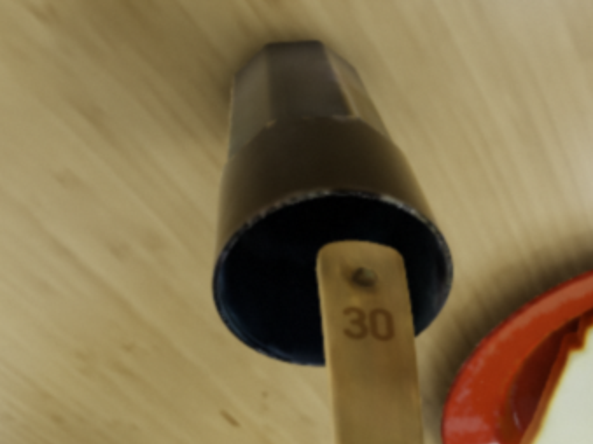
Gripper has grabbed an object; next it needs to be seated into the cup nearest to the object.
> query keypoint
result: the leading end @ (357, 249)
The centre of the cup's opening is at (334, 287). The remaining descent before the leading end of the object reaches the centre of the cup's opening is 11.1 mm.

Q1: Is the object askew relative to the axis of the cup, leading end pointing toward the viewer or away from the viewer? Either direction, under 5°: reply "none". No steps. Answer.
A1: none
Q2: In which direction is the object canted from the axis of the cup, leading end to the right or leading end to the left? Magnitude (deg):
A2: right, 4°
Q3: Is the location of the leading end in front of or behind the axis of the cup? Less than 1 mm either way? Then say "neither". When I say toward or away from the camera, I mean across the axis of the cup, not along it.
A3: in front
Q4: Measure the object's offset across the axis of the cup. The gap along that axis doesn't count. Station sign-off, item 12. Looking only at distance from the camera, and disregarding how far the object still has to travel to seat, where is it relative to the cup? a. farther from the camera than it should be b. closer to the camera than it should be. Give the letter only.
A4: b
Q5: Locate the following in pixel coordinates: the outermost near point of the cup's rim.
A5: (314, 198)
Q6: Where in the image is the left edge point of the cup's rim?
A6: (221, 308)
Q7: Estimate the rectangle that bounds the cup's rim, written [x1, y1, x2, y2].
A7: [218, 196, 447, 363]
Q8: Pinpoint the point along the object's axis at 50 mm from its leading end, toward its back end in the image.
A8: (369, 382)
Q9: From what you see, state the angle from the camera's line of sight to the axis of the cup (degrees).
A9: 43°
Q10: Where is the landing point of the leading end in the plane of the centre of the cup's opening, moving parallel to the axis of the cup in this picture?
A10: (351, 226)
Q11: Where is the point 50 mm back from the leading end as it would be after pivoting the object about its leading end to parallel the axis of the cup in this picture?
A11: (383, 374)
